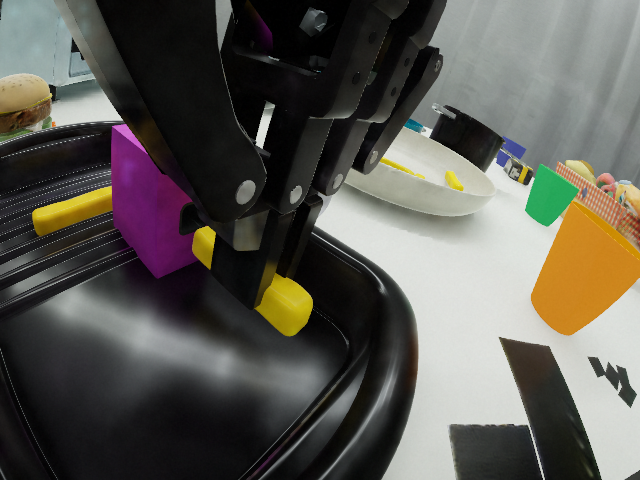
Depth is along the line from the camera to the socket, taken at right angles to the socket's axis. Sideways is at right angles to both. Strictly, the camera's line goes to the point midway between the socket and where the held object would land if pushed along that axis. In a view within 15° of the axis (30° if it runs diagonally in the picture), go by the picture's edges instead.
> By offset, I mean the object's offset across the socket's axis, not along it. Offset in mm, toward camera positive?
1.0 mm
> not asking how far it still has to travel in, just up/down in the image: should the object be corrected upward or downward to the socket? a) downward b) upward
b
